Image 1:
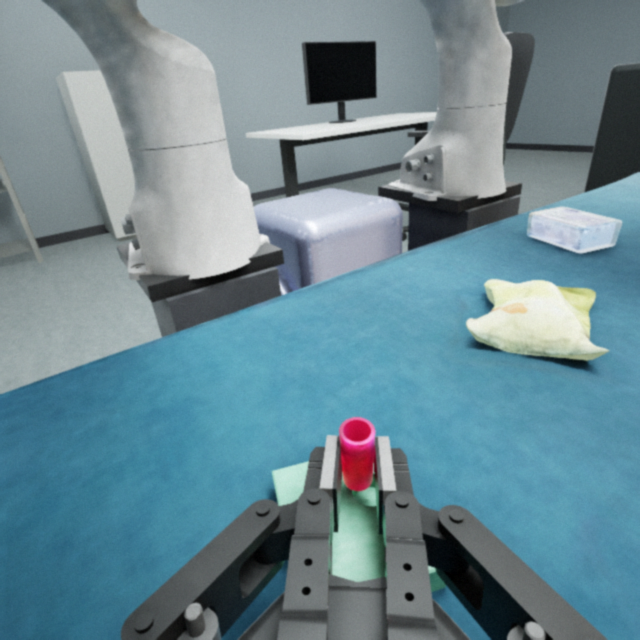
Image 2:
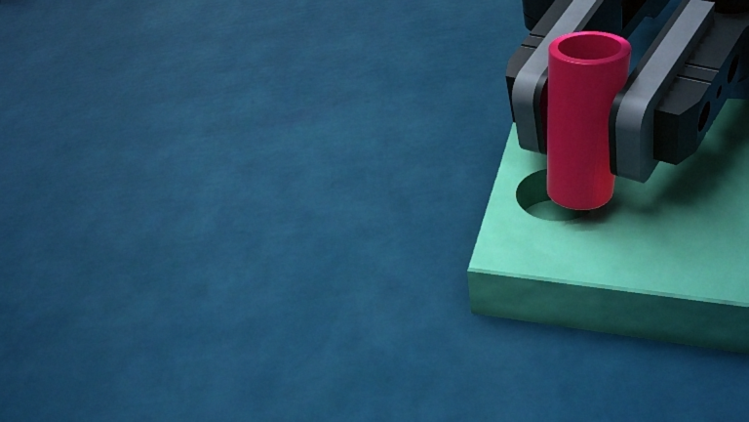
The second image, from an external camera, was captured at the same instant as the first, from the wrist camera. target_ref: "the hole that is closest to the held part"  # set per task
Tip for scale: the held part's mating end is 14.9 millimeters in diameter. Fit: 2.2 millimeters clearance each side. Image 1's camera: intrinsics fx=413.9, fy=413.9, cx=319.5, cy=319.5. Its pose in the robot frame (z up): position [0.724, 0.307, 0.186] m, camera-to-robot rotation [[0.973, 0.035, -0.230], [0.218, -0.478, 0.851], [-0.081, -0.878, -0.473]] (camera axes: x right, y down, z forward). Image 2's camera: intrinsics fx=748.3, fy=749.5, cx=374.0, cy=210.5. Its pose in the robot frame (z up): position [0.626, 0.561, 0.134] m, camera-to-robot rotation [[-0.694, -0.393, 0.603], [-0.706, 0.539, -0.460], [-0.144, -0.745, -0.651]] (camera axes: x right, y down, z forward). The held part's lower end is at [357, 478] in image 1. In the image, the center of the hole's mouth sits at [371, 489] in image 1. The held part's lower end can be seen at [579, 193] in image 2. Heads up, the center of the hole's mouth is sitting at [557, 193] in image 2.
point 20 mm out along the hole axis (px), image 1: [370, 459]
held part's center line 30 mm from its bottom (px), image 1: [357, 438]
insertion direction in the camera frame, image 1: [0.08, 0.88, 0.47]
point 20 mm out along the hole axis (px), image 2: [558, 124]
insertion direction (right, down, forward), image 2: [0.14, 0.74, 0.65]
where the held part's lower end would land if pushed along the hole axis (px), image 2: [578, 207]
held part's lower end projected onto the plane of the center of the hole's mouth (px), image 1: [358, 485]
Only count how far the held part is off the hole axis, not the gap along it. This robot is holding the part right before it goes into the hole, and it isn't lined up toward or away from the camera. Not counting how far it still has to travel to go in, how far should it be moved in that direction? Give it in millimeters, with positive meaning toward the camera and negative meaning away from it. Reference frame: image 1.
+2 mm
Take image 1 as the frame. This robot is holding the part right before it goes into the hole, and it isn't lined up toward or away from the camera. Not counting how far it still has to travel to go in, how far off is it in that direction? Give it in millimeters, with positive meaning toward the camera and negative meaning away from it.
-2 mm
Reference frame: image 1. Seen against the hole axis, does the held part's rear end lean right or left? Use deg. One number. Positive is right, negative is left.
1
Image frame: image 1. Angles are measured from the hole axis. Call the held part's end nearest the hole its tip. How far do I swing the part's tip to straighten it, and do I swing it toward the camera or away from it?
6°, toward the camera
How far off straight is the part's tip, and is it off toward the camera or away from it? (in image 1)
6°, away from the camera
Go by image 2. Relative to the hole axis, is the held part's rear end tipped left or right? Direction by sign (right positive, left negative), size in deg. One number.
1
